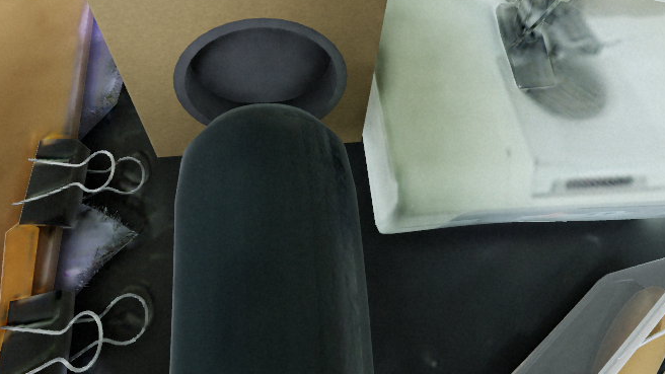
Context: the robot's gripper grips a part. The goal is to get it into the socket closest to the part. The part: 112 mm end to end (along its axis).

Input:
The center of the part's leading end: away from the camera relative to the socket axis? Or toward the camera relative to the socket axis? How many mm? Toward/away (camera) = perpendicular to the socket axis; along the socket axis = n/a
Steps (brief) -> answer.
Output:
Leading end at (265,141), socket at (262,86)
Gap along the axis ≈ 19.0 mm
Pushed straight in, it lands at (263,98)
Its miss has a component of 12.0 px away from the camera
Scale that way ≈ 1.9 px/mm
Offset = 12.0 / 1.9 = 6.3 mm
=> Away, 6.3 mm
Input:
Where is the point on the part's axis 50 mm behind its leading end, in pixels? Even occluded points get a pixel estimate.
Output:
(268,308)
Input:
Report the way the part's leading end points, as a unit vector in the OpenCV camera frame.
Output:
[-0.10, -0.72, 0.69]
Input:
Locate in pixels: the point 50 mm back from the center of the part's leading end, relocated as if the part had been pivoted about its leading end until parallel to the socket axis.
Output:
(270,307)
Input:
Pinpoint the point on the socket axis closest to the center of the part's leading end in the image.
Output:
(264,129)
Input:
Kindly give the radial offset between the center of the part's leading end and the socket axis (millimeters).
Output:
6.3 mm
